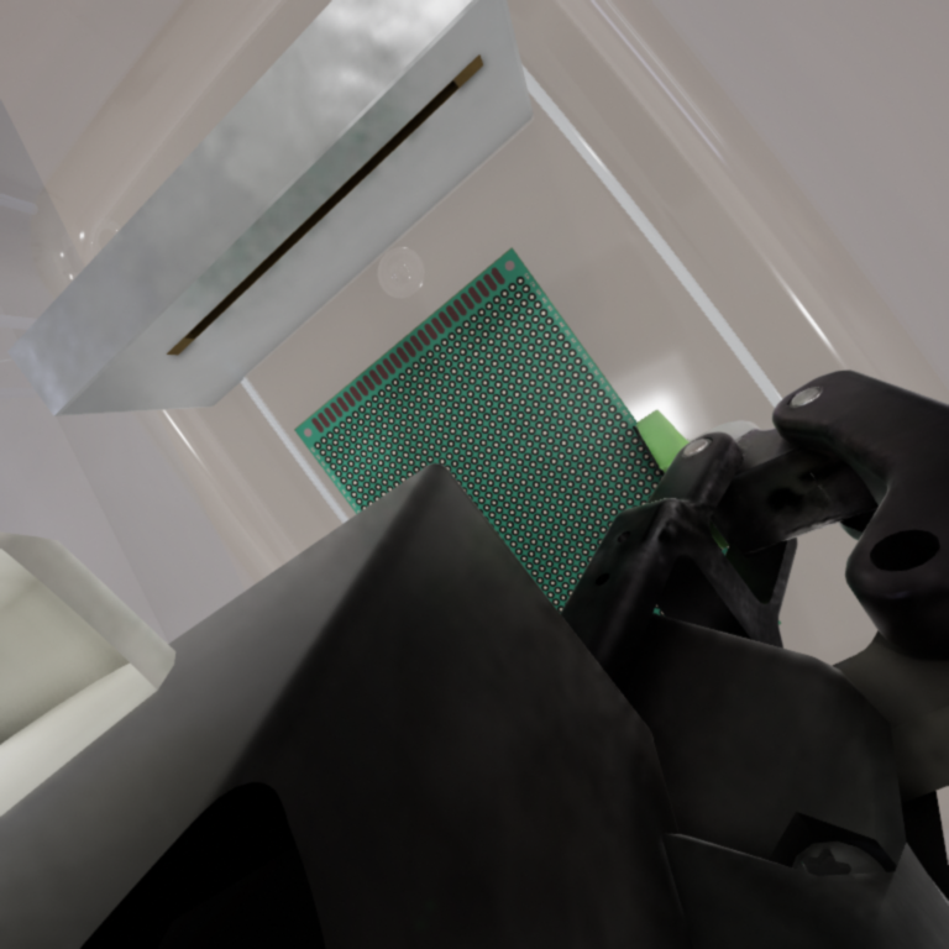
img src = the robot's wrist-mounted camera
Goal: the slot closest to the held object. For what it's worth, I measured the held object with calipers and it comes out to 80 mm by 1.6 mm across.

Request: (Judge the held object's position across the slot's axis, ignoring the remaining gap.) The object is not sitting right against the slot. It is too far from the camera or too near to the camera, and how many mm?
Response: Too far from the camera, by 32 mm.
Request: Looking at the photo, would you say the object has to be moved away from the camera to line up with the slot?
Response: No
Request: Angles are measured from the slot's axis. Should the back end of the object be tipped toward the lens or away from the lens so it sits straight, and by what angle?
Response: Toward the lens, 2°
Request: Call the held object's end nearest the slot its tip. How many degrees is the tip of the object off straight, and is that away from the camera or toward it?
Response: 2°, toward the camera
